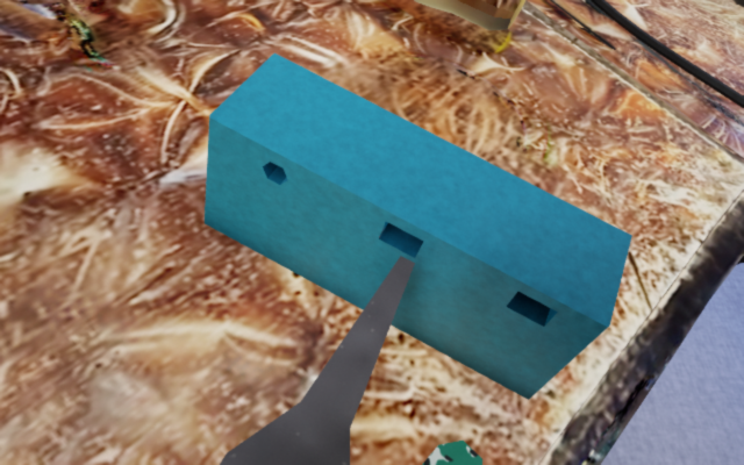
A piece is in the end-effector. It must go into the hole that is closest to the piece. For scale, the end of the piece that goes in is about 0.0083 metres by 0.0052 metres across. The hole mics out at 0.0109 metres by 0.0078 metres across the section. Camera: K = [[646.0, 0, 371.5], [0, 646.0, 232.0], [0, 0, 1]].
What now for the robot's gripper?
Swing the piece's tail end 6° further from the camera, pivoting on its leading end. Move the piece 0.0042 m to the left. Then guide it straight in.
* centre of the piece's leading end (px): (404, 265)
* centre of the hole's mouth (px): (400, 240)
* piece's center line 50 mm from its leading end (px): (319, 429)
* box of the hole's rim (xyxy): [378, 221, 423, 258]
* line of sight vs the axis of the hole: 51°
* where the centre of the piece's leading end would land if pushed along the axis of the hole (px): (415, 247)
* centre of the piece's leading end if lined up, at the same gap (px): (389, 258)
